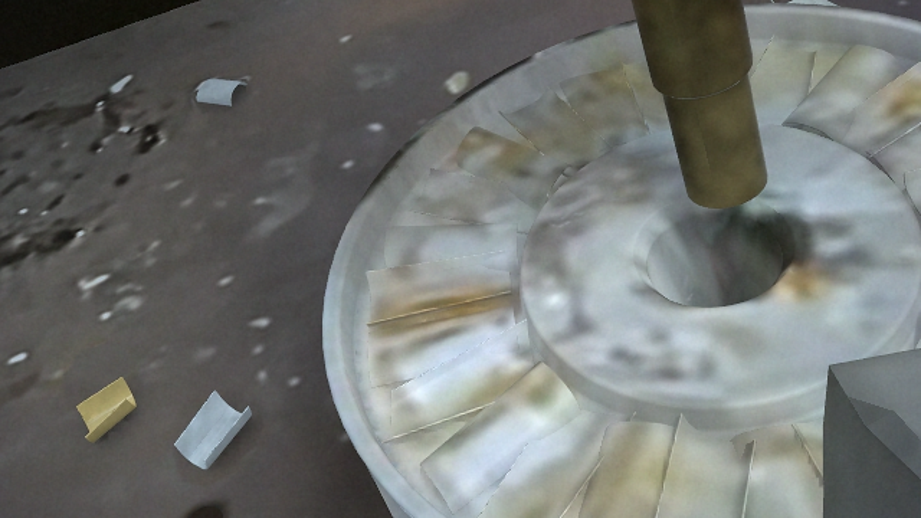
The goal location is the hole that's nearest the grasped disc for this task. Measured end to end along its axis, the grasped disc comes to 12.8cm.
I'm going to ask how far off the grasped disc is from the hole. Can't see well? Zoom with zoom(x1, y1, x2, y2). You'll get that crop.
zoom(451, 0, 921, 470)
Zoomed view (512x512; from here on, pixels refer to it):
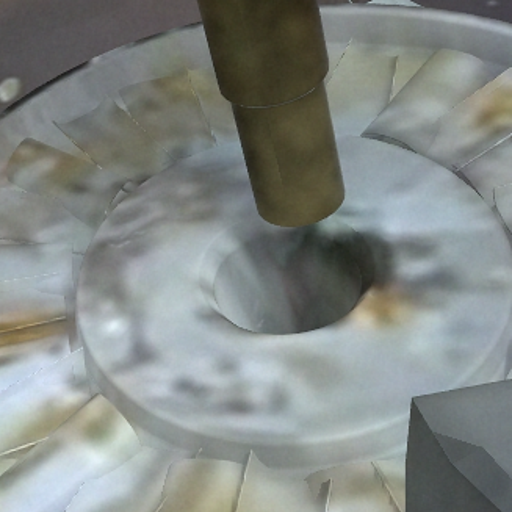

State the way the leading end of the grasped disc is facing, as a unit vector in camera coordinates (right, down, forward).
[0.31, 0.76, 0.57]

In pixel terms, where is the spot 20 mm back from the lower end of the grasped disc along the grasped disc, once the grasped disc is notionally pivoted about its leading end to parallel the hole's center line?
(292, 95)

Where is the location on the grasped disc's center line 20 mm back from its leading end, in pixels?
(276, 87)

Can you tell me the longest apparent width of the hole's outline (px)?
172

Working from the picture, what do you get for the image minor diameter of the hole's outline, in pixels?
120

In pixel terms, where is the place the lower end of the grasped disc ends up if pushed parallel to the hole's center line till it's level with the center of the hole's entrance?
(303, 232)

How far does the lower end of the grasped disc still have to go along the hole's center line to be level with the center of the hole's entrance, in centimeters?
0.65 cm

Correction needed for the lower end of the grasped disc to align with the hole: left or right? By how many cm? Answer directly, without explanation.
0.33 cm left

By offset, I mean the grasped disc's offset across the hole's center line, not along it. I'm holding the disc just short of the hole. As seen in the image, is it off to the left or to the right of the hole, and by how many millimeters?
To the right, 3.3 mm

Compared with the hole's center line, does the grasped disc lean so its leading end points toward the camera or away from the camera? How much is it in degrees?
7.1 deg toward

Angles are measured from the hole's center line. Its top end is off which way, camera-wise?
Away from the camera.

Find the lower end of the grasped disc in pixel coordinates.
(300, 200)

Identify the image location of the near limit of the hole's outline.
(290, 332)

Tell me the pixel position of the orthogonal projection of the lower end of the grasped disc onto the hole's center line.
(281, 237)

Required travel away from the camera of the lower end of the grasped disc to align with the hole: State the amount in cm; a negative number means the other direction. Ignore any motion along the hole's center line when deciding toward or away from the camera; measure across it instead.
-0.75

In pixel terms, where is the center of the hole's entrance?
(284, 268)

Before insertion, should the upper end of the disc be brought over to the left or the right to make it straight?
right

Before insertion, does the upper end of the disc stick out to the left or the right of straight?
left
